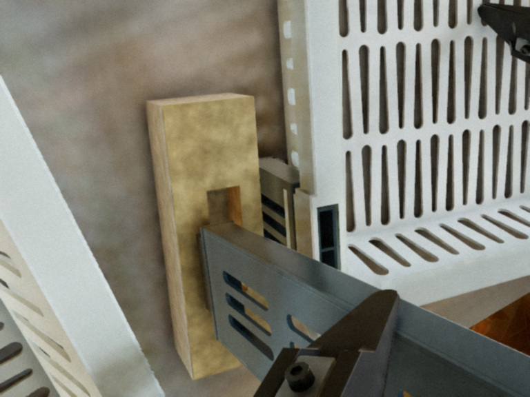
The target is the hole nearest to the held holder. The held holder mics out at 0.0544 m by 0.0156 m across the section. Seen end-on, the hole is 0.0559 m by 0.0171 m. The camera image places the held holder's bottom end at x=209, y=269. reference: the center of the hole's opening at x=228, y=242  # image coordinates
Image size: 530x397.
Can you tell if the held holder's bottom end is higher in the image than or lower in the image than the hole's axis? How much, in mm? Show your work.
Leading end at x=209, y=269, hole at x=228, y=242
Gap along the axis ≈ 2.0 mm
Pushed straight in, it lands at x=208, y=268
Its miss has a component of 23.3 px toward the bottom of the picture
Scale that way ≈ 1.91 px/mm
Offset = 23.3 / 1.91 = 12.2 mm
So: Lower, 12.2 mm
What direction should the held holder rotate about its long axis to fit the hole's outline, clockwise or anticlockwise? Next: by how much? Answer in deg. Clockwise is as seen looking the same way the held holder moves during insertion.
Clockwise, 1°
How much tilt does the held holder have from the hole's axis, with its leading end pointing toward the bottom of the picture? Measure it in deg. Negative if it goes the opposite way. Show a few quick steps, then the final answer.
Leading end at x=209, y=269
50 mm back along its center line: x=252, y=300
If it were straight, that would be at x=246, y=310
The difference has a component of 8.2 px toward the top of the picture
At about 2.24 px/mm, that's 8.2 / 2.24 = 3.7 mm
Its back end leans asin(3.7 / 50) = 4° that way, so its leading end points toward the bottom of the picture
So: 4
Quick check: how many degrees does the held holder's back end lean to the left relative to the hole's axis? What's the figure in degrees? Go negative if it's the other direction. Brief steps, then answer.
Leading end at x=209, y=269
50 mm back along its center line: x=252, y=300
If it were straight, that would be at x=246, y=310
The difference has a component of 6.7 px to the right
At about 2.29 px/mm, that's 6.7 / 2.29 = 2.9 mm
Its back end leans asin(2.9 / 50) = 3° that way, so its leading end points to the left
So: -3
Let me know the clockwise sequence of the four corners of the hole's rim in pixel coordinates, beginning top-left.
x=206, y=191, x=239, y=185, x=248, y=290, x=216, y=297
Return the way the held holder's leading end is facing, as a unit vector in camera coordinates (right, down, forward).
[-0.45, -0.14, 0.88]
